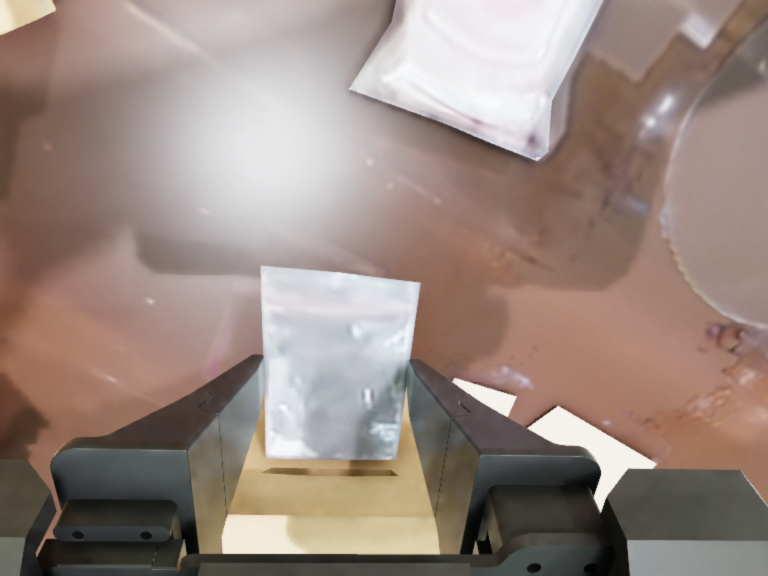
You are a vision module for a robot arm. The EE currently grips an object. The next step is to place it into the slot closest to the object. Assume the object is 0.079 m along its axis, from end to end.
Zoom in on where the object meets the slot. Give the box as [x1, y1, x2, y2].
[160, 220, 470, 530]
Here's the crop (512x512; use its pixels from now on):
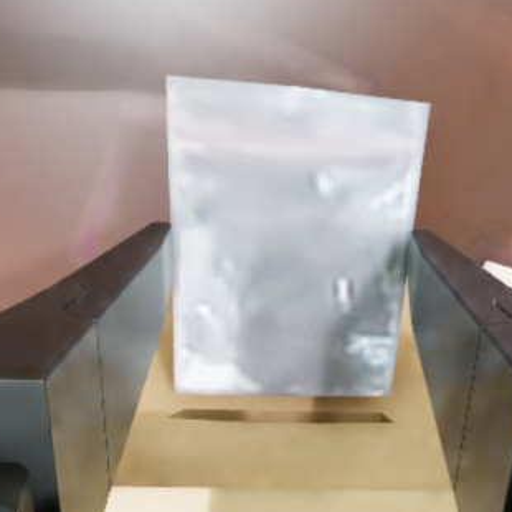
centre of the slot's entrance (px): [281, 417]
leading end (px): [283, 394]
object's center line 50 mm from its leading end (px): [288, 209]
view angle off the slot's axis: 44 degrees
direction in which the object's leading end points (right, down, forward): [-0.06, 0.87, 0.49]
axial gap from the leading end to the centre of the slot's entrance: 3.6 mm
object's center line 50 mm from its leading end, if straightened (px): [293, 209]
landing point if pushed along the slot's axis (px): [282, 406]
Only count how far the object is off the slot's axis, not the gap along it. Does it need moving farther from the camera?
No.
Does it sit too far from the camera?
Yes.
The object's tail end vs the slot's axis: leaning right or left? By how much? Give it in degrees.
left, 1 degree
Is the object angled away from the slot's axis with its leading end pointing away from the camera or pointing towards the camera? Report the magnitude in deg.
0 degrees
